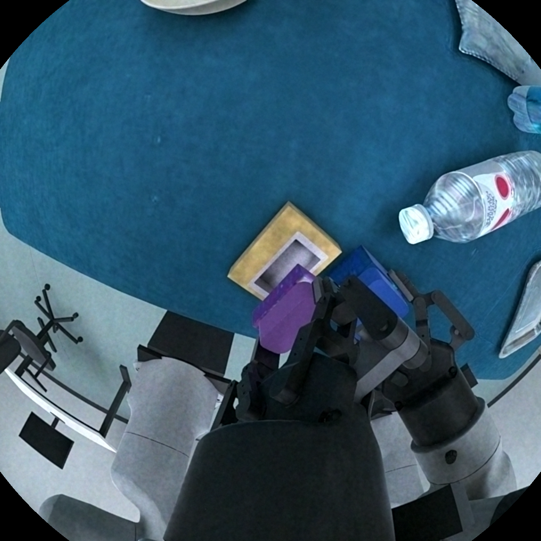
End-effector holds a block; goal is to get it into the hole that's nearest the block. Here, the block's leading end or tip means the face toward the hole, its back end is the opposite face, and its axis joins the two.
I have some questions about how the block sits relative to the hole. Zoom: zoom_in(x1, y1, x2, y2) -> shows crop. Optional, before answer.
zoom_in(200, 210, 350, 360)
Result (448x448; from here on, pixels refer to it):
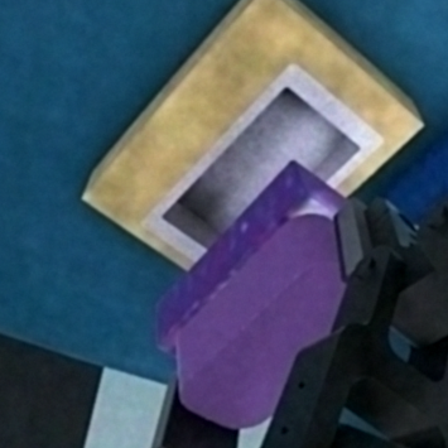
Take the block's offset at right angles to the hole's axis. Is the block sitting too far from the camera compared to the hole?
Yes
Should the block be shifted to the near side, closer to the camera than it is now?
Yes
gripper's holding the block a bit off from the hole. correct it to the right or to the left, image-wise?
to the left
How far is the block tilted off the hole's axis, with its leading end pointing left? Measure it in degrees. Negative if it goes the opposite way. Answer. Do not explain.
8
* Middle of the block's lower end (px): (261, 262)
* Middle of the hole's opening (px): (258, 183)
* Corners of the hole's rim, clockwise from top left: (286, 85), (362, 148), (233, 268), (160, 217)
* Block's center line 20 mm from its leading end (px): (271, 305)
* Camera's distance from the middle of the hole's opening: 22.4 cm
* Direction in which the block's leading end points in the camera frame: [-0.08, -0.48, 0.87]
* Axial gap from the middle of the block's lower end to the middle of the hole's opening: 31 mm
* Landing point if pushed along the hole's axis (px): (261, 205)
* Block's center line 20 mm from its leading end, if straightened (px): (260, 307)
